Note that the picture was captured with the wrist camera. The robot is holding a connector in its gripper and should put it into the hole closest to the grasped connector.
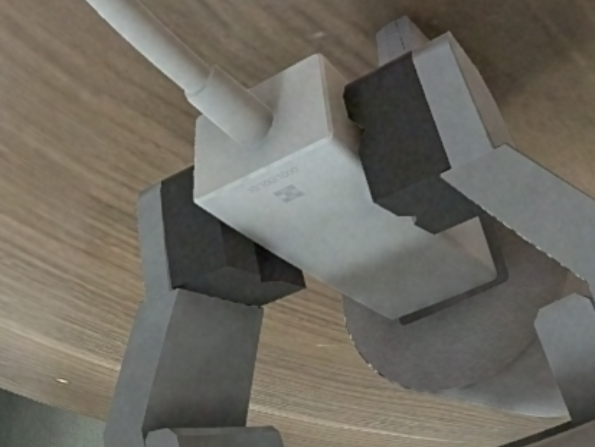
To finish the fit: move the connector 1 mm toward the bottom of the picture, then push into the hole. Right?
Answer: Not yet. That move goes the wrong way. Tilt the connector's back end 3° toward the bottom of the picture and 6° away from the viewer, pivoting on its leading end. Shift the connector 1 mm toward the top of the picture. Then slide it straight in.
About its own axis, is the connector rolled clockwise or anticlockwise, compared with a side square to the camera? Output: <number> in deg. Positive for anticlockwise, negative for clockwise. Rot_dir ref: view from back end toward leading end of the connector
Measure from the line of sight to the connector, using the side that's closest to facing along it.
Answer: -35
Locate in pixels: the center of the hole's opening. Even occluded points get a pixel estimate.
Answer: (443, 262)
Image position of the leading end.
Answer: (433, 262)
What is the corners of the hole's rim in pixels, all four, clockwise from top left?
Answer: (385, 247), (485, 197), (510, 279), (400, 327)
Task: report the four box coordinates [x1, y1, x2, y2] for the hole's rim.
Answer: [385, 197, 510, 327]
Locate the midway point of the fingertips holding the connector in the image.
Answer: (303, 125)
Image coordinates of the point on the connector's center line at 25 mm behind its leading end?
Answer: (358, 207)
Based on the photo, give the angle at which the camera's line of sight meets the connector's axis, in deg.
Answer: 32°
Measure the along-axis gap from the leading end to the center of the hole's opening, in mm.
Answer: 2 mm
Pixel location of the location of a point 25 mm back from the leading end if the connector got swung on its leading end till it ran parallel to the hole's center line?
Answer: (343, 209)
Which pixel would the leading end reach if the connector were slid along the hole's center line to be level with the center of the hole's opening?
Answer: (440, 266)
